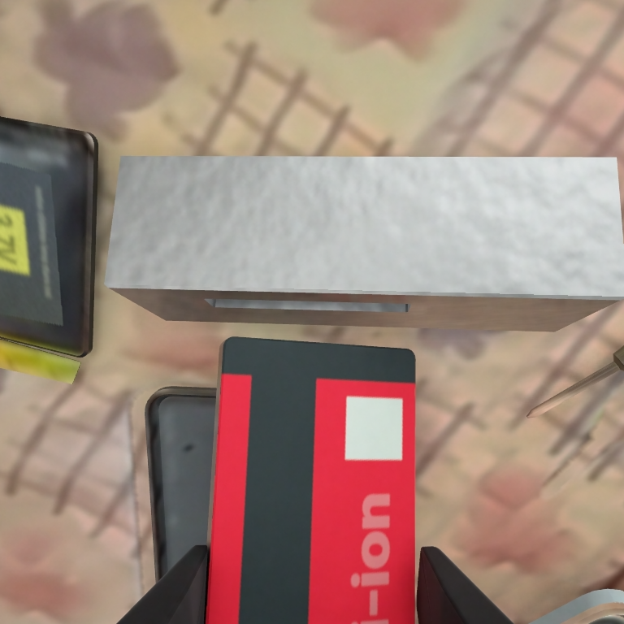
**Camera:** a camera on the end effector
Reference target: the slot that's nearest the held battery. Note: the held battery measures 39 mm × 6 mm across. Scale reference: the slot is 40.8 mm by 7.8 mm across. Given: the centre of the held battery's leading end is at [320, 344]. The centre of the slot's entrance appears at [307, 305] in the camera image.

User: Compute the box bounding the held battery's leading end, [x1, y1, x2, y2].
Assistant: [219, 335, 416, 351]
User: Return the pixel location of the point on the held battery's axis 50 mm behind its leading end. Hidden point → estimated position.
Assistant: [311, 617]
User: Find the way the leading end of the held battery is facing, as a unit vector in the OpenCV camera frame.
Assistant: [0.03, -0.99, 0.17]
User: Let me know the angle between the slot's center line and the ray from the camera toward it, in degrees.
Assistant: 77 degrees
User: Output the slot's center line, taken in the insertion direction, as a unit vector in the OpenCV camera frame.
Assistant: [0.04, -0.98, 0.21]
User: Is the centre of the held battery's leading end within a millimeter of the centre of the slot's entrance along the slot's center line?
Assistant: no
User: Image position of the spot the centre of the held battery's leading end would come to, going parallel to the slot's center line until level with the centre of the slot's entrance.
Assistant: [322, 305]
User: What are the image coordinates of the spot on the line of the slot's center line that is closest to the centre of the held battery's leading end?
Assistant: [305, 344]
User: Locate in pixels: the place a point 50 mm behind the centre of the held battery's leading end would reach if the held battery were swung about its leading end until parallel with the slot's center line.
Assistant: [309, 621]
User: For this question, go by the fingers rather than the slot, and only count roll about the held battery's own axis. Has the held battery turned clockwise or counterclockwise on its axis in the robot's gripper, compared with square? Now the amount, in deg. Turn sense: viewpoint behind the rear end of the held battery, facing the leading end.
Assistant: clockwise, 17 degrees
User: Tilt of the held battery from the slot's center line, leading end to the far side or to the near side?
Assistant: near side
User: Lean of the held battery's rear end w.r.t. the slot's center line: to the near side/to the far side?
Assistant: far side
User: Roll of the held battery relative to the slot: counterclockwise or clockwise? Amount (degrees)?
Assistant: clockwise, 22 degrees
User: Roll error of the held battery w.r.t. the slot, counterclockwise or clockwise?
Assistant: clockwise
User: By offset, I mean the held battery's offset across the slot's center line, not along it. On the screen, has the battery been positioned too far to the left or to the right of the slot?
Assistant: It has been positioned too far to the right.
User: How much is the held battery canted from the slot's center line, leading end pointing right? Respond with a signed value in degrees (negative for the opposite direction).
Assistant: -1
